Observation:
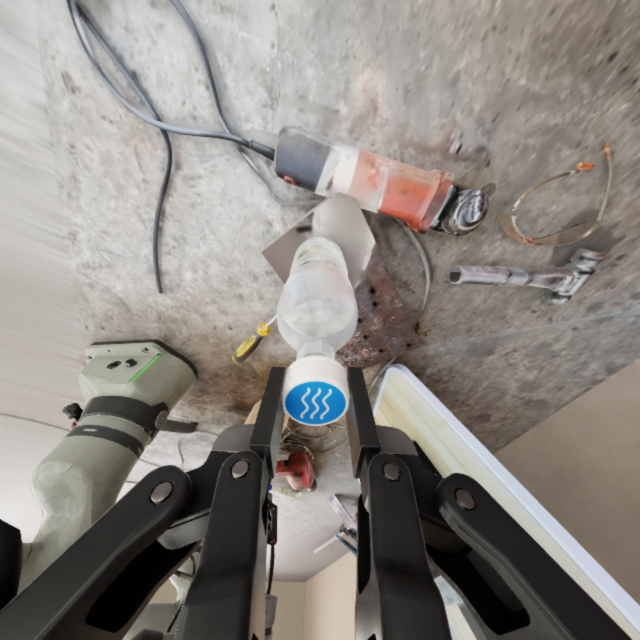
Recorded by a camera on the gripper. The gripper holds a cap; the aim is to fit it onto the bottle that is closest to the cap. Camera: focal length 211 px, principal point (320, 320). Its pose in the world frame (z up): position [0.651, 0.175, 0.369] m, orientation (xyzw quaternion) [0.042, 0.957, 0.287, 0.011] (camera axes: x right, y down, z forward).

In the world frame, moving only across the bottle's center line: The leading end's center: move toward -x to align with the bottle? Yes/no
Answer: No
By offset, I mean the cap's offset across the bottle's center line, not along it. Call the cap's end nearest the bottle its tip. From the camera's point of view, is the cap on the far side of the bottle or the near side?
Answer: The near side
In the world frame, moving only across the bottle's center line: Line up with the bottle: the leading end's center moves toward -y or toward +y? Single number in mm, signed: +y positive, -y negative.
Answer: 16.8
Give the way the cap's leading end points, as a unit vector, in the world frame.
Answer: [0.01, 0.11, -0.99]
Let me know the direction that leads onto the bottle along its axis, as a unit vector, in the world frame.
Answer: [0.00, 0.00, -1.00]
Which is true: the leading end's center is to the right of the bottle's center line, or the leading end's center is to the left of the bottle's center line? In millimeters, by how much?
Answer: 0.3 mm right
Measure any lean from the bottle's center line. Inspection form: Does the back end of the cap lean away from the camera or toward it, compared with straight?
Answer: The back end leans 6° toward the camera.
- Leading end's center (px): (316, 381)
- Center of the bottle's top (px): (315, 365)
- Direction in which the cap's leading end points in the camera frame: [0.00, -0.46, 0.89]
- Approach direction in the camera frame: [0.00, -0.55, 0.83]
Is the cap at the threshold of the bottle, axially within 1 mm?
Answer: No
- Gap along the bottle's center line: 27.6 mm
